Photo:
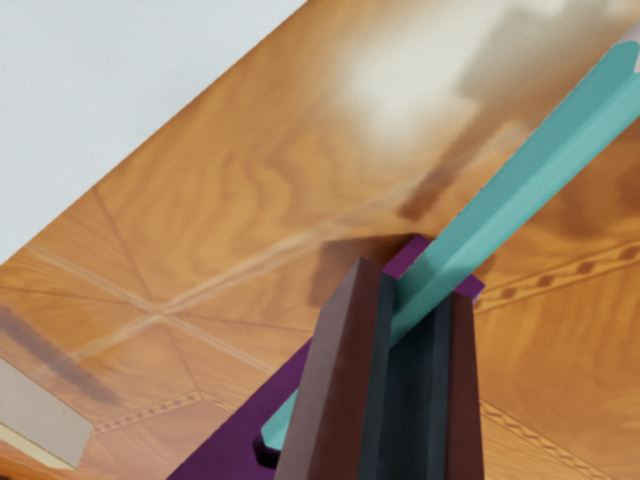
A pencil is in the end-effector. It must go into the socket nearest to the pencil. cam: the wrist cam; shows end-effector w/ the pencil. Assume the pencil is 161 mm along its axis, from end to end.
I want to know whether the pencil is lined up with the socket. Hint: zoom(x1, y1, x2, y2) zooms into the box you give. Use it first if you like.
zoom(210, 380, 310, 480)
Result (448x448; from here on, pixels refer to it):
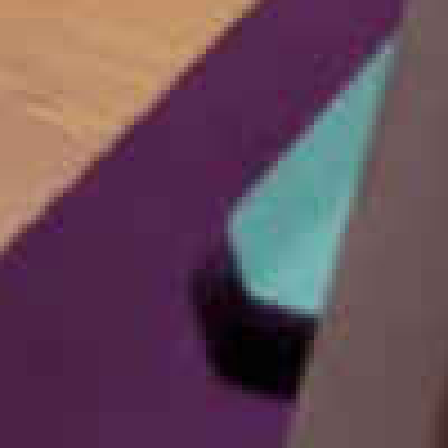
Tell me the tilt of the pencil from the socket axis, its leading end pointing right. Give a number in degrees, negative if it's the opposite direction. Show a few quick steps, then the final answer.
Leading end at x=295, y=244
10 mm back along its center line: x=350, y=189
If it were straight, that would be at x=309, y=188
The difference has a component of 38.8 px right
At about 17.6 px/mm, that's 38.8 / 17.6 = 2.2 mm
Its tail end leans asin(2.2 / 10) = 13° that way, so its leading end points left
Final answer: -13
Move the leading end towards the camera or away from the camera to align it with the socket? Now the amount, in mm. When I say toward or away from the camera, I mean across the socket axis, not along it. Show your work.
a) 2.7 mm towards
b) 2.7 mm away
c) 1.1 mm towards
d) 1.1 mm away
Leading end at x=295, y=244, socket at x=288, y=305
Gap along the axis ≈ 20.2 mm
Pushed straight in, it lands at x=269, y=343
Its miss has a component of 41.5 px towards the camera
Scale that way ≈ 15.43 px/mm
Offset = 41.5 / 15.43 = 2.7 mm
Final answer: b
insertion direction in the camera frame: [-0.14, 0.54, 0.83]
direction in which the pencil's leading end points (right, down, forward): [-0.36, 0.53, 0.77]
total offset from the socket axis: 2.8 mm
